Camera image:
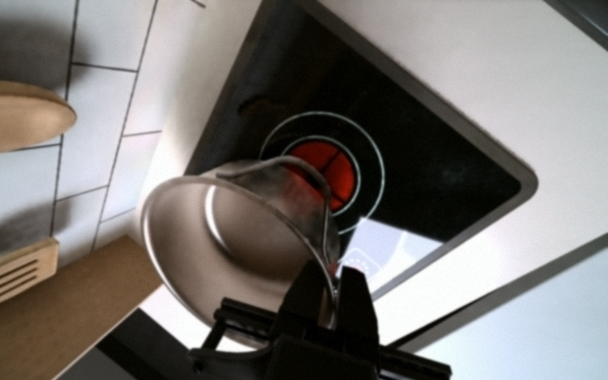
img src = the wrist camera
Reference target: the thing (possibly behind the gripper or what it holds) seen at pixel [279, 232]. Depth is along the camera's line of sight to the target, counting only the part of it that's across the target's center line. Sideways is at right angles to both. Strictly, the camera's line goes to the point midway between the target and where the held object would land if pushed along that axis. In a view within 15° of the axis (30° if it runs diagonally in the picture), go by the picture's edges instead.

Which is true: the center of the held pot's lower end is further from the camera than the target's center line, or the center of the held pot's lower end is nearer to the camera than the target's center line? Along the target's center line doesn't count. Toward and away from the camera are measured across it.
Nearer
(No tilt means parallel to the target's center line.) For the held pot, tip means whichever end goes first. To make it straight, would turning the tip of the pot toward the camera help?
No
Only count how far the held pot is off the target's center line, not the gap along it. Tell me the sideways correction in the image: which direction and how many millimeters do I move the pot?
Right, 9.7 mm
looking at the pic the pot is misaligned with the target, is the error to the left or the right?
to the left
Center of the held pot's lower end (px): [267, 228]
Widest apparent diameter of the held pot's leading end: 138 px
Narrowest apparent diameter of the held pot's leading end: 102 px
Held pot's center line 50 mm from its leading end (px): [228, 276]
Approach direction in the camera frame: [0.32, -0.37, 0.87]
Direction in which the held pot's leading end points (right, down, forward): [0.37, -0.45, 0.81]
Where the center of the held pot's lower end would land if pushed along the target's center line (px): [277, 215]
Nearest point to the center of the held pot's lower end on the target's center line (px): [270, 245]
